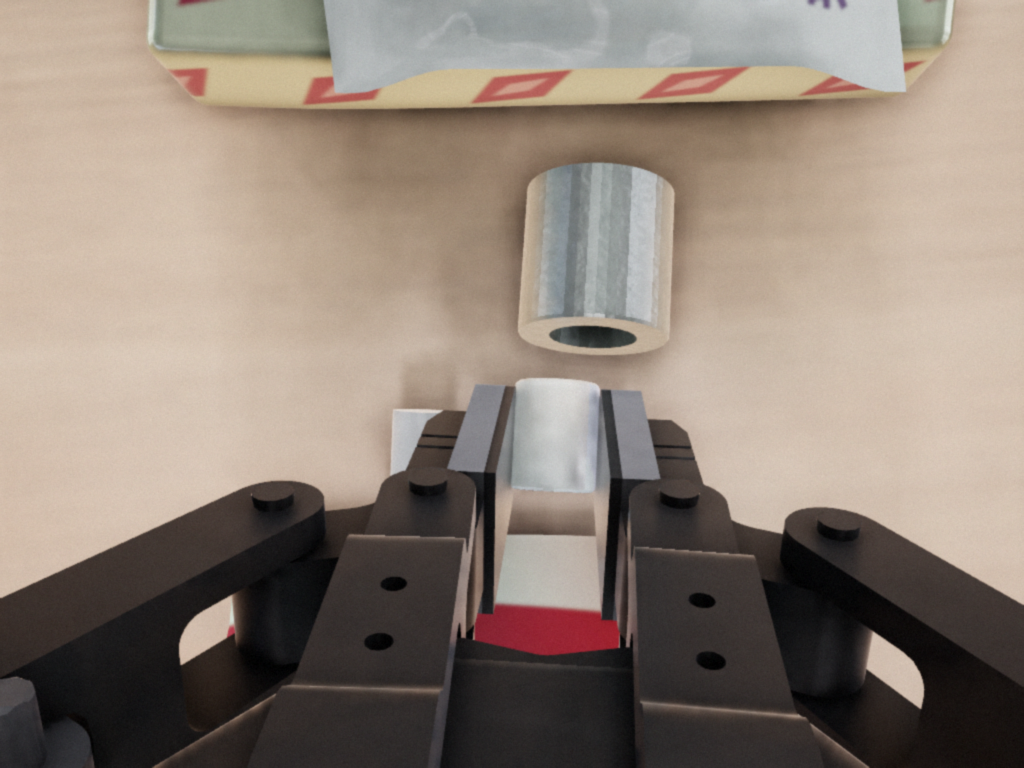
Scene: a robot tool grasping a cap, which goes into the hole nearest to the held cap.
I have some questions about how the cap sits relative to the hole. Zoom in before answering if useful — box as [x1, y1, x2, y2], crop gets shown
[490, 230, 750, 490]
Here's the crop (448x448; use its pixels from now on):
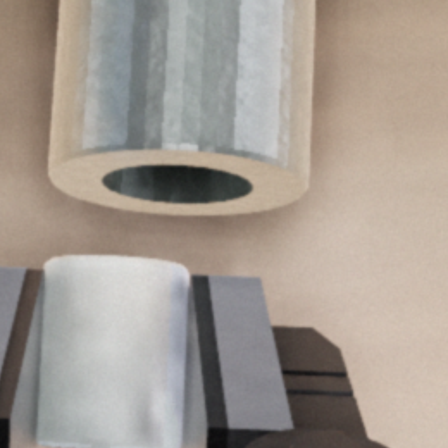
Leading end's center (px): (116, 262)
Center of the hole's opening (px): (177, 184)
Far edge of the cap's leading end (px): (117, 269)
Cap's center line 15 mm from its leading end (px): (109, 412)
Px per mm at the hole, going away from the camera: 2.5
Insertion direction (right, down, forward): [0.07, -0.98, 0.20]
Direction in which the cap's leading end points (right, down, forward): [0.05, -0.99, 0.09]
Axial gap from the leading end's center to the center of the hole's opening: 9 mm
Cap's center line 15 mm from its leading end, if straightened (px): (107, 411)
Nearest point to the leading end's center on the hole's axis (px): (172, 271)
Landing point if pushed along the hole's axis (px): (122, 174)
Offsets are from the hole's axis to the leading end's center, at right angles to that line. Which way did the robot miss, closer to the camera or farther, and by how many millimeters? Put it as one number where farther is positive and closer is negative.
-3 mm
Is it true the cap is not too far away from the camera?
Yes
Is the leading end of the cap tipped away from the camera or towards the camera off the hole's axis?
Towards
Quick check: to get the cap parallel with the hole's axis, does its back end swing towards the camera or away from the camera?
Towards
